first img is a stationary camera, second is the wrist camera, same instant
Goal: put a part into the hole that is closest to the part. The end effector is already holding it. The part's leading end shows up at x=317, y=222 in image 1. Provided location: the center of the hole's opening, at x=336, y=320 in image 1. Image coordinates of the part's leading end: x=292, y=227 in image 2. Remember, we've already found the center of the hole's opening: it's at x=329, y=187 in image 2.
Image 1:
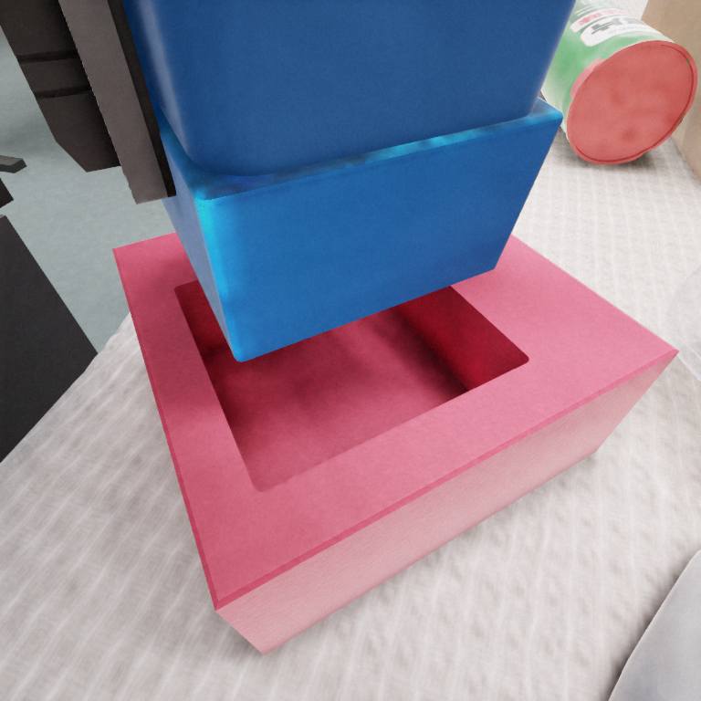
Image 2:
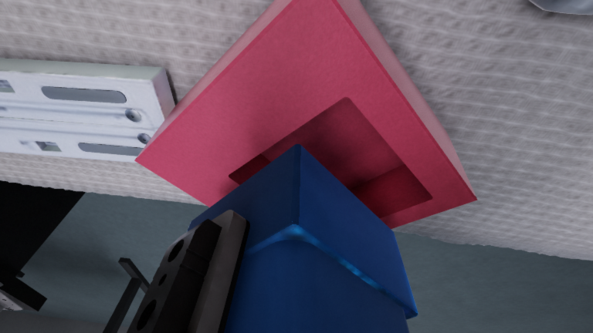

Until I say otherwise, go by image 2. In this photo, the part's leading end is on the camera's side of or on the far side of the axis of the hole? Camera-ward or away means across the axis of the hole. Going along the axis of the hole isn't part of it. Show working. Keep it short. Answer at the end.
Image 2: leading end at x=292, y=227, hole at x=329, y=187
Image 1: leading end at x=317, y=222, hole at x=336, y=320
Let g be the gap along the axis, d the offset away from image 2's camera, and s the offset to the right in image 2
s ≈ -14.8 mm
In image 2 it looks 18.6 mm out along the axis: 0.75 g + 0.66 d + 0.05 s = 18.6
In image 1 it looks -3.8 mm across the axis (right is positive): -0.95 d - 0.31 s = -3.8
Solving: g = 18.0 mm, d = 8.8 mm
=> Far side

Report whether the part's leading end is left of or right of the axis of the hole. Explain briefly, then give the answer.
Leading end at x=292, y=227, hole at x=329, y=187
Gap along the axis ≈ 18.2 mm
Pushed straight in, it lands at x=296, y=196
Its miss has a component of 31.2 px left
Scale that way ≈ 2.11 px/mm
Offset = 31.2 / 2.11 = 14.8 mm
=> Left

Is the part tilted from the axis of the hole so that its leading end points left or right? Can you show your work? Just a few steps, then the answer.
Leading end at x=292, y=227
30 mm back along its center line: x=289, y=294
If it were straight, that would be at x=283, y=297
The difference has a component of 6.2 px right
At about 2.75 px/mm, that's 6.2 / 2.75 = 2.3 mm
Its tail end leans asin(2.3 / 30) = 4° that way, so its leading end points left
=> Left

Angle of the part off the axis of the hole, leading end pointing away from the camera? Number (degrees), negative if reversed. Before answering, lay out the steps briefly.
If it were straight, the part would be seen about 57° from end-on
It's seen about 51° from end-on
Its tail end leans 57 - 51 = 6° towards the camera, so its leading end points away from the camera
=> 6

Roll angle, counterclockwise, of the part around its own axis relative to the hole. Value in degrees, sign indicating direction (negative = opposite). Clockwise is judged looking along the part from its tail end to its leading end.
0
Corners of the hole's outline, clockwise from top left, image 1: x=172, y=287, x=381, y=222, x=532, y=360, x=256, y=494
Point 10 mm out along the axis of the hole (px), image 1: x=335, y=290
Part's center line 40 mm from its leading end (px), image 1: x=319, y=33
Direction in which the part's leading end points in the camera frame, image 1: [-0.07, 0.59, 0.80]
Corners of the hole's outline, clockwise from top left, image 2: x=227, y=176, x=346, y=95, x=434, y=198, x=318, y=240
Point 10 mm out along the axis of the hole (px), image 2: x=328, y=204
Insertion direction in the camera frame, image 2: [0.10, -0.70, 0.71]
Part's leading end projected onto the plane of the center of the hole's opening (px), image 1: x=321, y=280

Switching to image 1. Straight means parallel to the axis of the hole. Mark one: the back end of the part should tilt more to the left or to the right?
left

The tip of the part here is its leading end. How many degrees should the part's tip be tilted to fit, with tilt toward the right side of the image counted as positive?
4°
